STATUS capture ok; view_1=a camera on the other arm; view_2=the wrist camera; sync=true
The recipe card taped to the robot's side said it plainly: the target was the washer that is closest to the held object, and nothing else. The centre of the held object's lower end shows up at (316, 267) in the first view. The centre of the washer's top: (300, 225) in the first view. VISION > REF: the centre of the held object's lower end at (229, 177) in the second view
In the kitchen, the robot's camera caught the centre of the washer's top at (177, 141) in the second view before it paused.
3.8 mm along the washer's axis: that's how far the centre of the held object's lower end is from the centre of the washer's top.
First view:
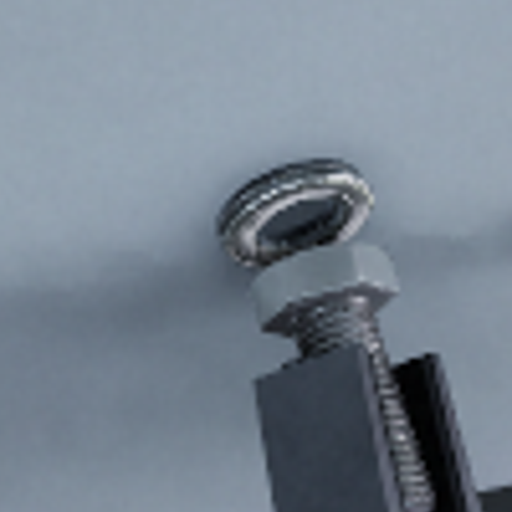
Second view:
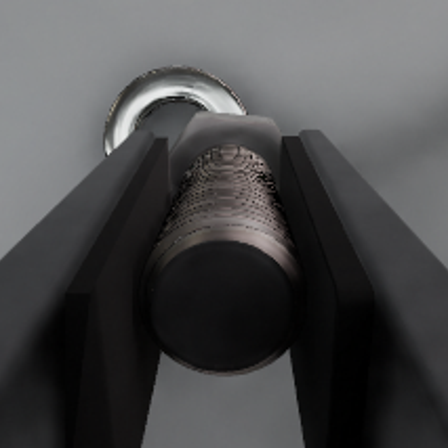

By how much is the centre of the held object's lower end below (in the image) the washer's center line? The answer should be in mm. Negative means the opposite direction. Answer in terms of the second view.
8
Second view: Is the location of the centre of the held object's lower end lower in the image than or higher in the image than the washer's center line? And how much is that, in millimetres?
8 mm lower
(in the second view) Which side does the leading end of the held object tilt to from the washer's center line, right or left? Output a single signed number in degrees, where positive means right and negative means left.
-4.1
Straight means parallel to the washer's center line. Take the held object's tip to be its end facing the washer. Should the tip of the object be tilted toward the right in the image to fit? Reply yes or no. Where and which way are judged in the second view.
yes
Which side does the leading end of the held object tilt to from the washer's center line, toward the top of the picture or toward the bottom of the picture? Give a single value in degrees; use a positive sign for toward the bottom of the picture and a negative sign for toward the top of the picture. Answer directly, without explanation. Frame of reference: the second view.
-10.5
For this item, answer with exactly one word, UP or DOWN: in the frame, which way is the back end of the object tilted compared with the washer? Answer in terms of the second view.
DOWN
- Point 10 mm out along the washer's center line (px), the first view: (316, 258)
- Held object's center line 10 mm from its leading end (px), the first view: (327, 304)
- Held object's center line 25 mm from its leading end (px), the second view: (228, 206)
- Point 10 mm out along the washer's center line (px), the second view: (168, 139)
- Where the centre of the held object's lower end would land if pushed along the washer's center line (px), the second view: (230, 176)
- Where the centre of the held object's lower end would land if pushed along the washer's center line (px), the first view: (310, 255)
